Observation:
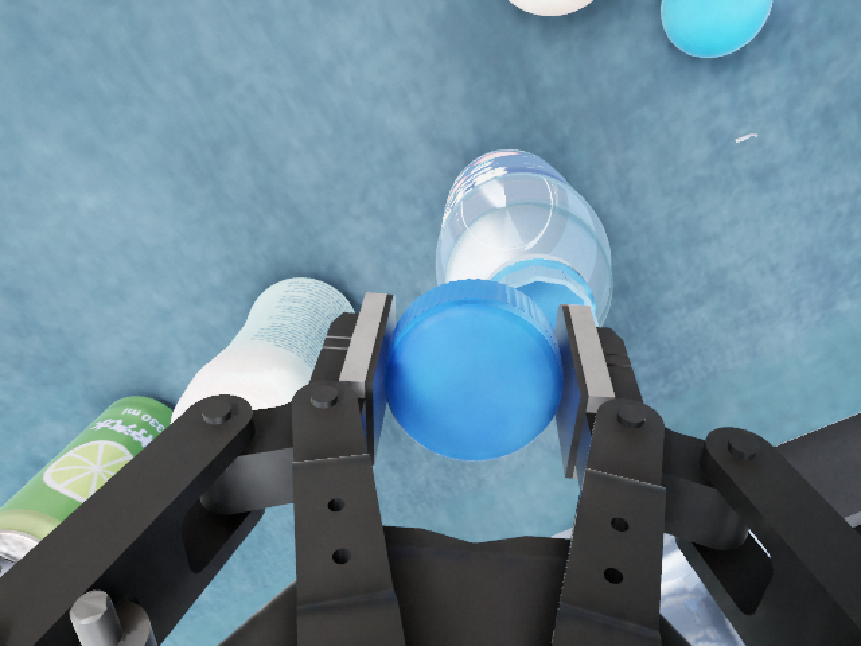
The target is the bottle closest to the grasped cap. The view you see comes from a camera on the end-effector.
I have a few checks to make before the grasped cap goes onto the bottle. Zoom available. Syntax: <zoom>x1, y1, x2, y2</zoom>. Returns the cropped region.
<zoom>220, 80, 710, 570</zoom>
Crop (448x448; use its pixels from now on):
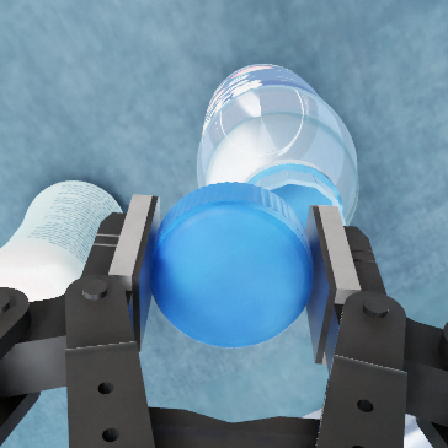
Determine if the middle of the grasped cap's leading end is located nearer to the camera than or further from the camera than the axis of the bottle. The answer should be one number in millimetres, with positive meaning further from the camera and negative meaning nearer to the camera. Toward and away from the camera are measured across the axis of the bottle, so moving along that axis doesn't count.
-12.7
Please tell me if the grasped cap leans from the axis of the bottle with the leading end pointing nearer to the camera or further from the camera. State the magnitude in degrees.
nearer, 1 deg
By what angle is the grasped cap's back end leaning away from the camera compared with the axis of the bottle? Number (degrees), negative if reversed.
1
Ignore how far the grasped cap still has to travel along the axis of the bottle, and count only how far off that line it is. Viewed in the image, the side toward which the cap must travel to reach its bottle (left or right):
Right
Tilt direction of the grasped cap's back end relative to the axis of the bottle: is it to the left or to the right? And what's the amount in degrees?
left, 1 deg
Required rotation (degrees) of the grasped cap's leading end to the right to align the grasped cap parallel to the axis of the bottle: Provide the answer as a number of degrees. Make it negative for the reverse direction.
-1
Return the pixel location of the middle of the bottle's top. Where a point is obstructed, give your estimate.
(292, 229)
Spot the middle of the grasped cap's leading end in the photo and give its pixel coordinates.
(230, 254)
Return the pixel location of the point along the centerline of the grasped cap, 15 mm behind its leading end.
(231, 280)
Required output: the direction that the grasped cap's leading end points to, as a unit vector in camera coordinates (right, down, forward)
[0.06, -0.36, 0.93]
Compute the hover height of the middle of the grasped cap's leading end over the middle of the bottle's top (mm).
42.2 mm
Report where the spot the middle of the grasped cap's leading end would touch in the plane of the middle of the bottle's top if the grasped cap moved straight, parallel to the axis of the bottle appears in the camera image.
(229, 203)
